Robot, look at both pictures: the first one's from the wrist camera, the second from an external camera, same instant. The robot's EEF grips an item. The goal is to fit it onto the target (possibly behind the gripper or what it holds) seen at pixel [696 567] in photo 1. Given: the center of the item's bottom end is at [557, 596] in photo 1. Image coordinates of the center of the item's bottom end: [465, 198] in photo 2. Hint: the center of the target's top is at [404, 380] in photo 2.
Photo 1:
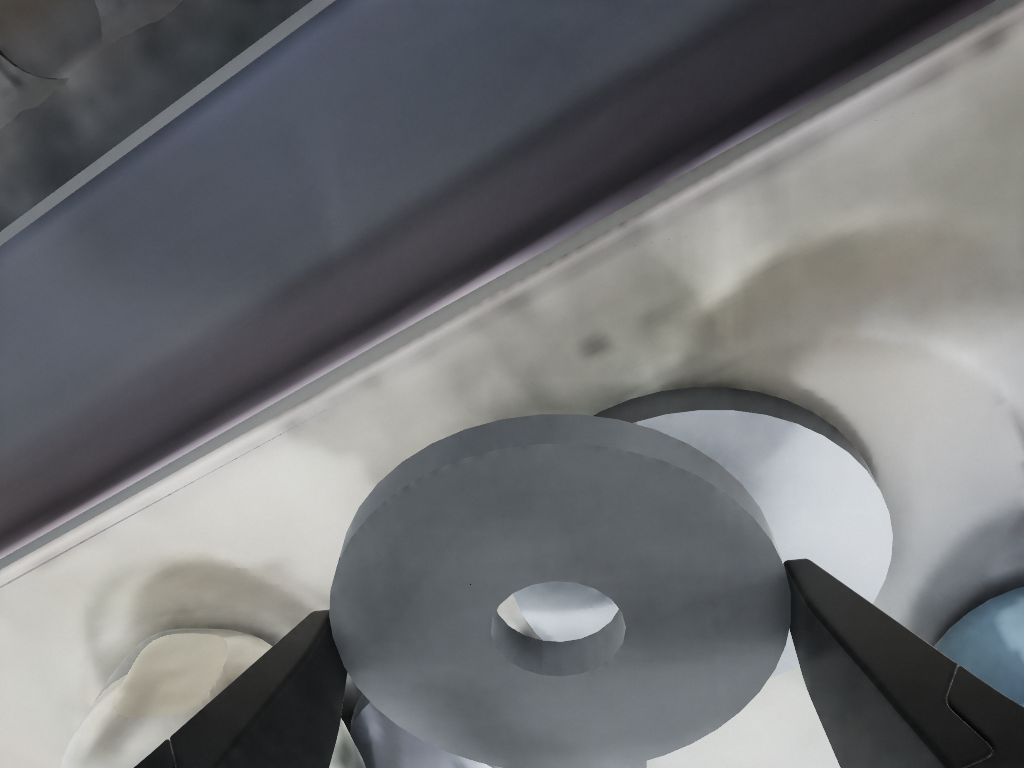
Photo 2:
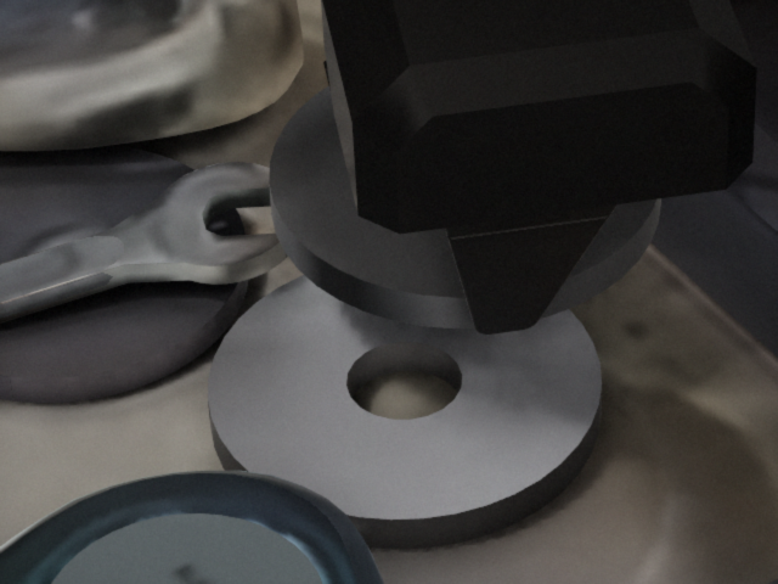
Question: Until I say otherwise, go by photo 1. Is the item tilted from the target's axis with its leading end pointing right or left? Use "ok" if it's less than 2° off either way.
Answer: ok
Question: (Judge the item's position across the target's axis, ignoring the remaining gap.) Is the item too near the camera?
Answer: Yes
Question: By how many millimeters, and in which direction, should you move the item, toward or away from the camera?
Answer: 16.5 mm away from the camera
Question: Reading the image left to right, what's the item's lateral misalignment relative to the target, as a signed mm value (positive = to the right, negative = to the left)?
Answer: -25.6 mm
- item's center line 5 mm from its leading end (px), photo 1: [557, 618]
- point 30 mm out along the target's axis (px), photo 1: [722, 694]
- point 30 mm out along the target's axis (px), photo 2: [398, 258]
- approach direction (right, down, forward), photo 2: [0.04, 0.76, 0.65]
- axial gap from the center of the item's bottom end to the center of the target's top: 2.10 cm
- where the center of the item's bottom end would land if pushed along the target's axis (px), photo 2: [467, 282]
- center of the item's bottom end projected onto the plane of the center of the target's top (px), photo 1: [556, 515]
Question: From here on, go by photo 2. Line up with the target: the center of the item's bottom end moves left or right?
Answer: left
